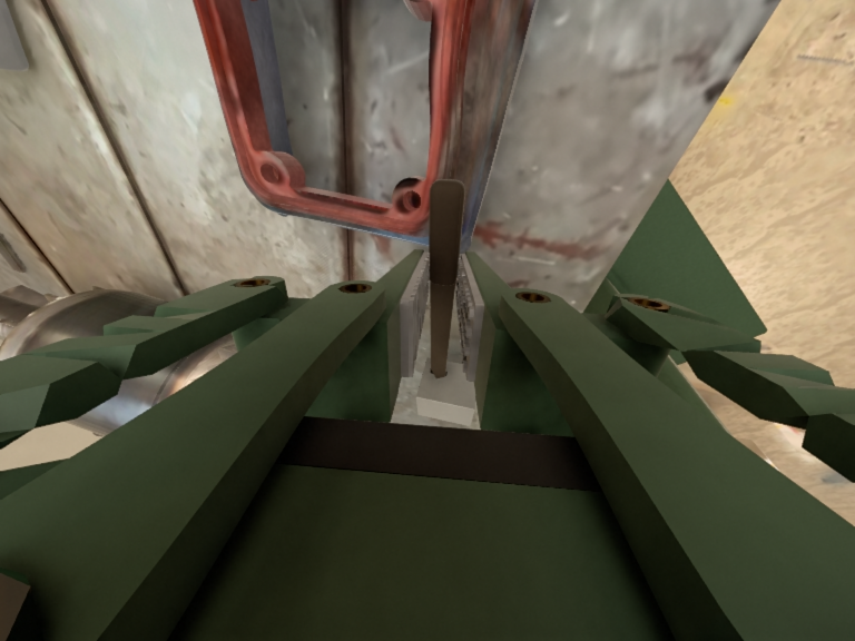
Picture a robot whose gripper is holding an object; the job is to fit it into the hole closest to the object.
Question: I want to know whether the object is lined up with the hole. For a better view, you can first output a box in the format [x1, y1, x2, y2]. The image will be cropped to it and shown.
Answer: [380, 320, 500, 440]
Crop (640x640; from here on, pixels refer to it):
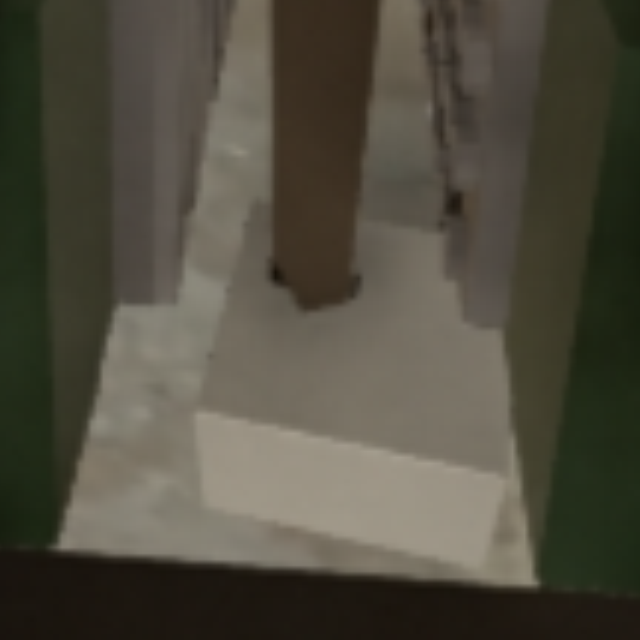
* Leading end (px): (308, 310)
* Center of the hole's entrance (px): (312, 277)
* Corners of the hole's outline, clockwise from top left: (270, 255), (362, 273), (356, 300), (263, 281)
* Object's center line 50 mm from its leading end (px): (323, 10)
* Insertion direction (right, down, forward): [0.02, 0.66, 0.75]
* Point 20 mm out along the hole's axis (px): (315, 194)
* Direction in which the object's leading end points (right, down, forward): [-0.01, 0.78, 0.63]
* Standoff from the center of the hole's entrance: 4.2 mm
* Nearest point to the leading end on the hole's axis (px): (313, 261)
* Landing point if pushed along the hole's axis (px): (308, 326)
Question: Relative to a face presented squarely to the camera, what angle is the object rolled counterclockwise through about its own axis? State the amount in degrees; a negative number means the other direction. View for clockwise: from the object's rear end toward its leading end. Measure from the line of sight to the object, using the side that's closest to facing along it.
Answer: -9.6
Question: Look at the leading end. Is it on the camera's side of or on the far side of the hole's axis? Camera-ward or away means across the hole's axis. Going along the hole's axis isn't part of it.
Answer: Camera's side
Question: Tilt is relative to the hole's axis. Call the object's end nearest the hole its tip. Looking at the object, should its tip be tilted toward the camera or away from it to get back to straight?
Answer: away
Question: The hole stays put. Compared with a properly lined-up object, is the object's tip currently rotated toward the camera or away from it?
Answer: The tip is rotated 9.4° toward the camera.
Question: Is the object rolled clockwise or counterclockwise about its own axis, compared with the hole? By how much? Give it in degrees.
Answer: Clockwise, 0.6 degrees
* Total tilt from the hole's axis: 9.5 degrees
